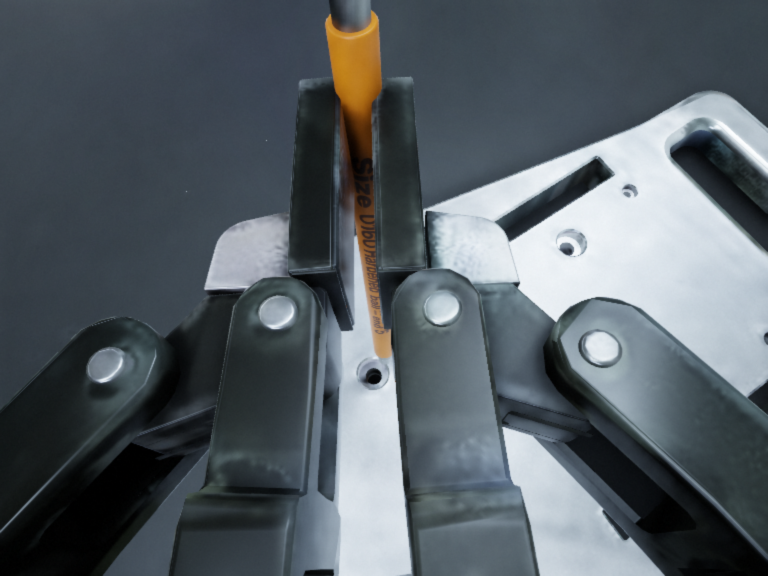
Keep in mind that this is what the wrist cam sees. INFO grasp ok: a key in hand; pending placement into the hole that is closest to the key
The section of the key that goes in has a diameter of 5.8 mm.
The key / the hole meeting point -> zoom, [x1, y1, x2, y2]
[330, 320, 440, 430]
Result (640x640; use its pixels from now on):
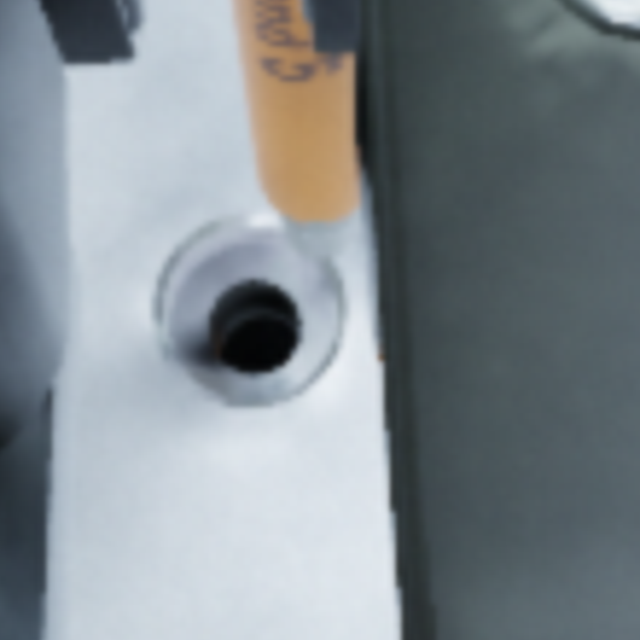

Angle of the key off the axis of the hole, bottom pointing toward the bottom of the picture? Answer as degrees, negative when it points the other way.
8

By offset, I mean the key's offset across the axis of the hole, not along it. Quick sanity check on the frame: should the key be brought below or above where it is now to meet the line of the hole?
Below

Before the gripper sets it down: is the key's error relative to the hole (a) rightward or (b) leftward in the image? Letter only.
a

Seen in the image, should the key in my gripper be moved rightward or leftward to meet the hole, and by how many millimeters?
Leftward, 5.0 mm
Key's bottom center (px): x=323, y=229
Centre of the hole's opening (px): x=249, y=309
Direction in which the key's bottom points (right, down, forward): [0.04, 0.47, 0.88]
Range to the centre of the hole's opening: 20.2 cm

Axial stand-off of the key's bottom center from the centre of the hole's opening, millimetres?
Can't tell exactly from nearly end-on: about 0 to 10 mm. A look from the side would settle it.
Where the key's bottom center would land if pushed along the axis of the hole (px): x=324, y=239
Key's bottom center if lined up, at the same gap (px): x=247, y=301
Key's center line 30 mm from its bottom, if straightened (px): x=309, y=118
